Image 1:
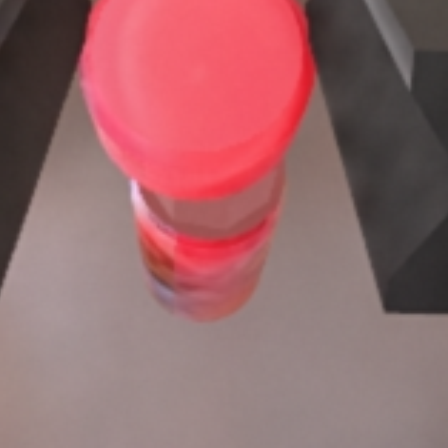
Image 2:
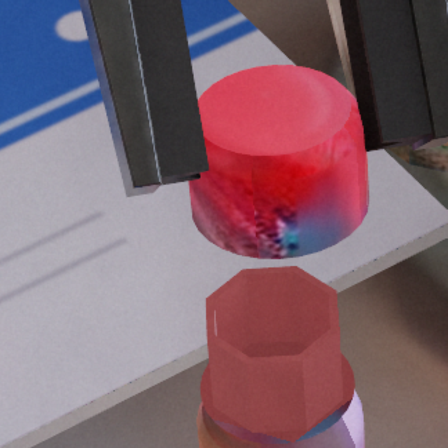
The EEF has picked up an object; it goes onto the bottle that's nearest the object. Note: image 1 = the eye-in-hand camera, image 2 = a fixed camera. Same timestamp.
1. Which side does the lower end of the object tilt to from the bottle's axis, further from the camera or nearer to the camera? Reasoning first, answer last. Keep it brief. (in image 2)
Lower end at (280, 205)
20 mm back along its center line: (272, 106)
If it were straight, that would be at (274, 115)
The difference has a component of 10.2 px further from the camera
At about 4.23 px/mm, that's 10.2 / 4.23 = 2.4 mm
Its upper end leans asin(2.4 / 20) = 7° that way, so its lower end points nearer to the camera
Final answer: Nearer

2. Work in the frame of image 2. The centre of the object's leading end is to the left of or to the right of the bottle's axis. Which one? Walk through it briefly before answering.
Lower end at (280, 205), bottle at (272, 314)
Gap along the axis ≈ 21.0 mm
Pushed straight on, it lands at (286, 294)
Its miss has a component of 15.4 px to the right
Scale that way ≈ 5.98 px/mm
Offset = 15.4 / 5.98 = 2.6 mm
Final answer: Right

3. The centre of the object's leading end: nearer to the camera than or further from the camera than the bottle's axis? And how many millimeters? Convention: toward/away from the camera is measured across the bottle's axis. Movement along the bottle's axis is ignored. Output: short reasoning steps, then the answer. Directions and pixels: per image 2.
Image 2: lower end at (280, 205), bottle at (272, 314)
Image 1: lower end at (195, 97), bottle at (213, 129)
Let g be the gap along the axis, d the offset away from image 2's camera, and s the offset to the right in image 2
s ≈ 2.6 mm
In image 2 it looks 17.6 mm out along the axis: 0.69 g + 0.72 d = 17.6
In image 1 it looks 4.1 mm out along the axis: 0.38 g - 0.92 d + 0.07 s = 4.1
Solving: g = 20.9 mm, d = 4.4 mm
Final answer: Further, 4.4 mm
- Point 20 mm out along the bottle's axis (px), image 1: (218, 75)
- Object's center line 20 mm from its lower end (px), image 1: (196, 47)
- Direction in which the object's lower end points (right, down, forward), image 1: [0.03, 0.28, 0.96]
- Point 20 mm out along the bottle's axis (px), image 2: (265, 229)
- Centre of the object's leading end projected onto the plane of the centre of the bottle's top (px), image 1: (193, 151)

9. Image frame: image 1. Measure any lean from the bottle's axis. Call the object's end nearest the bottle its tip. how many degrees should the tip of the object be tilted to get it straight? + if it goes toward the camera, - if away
+7°
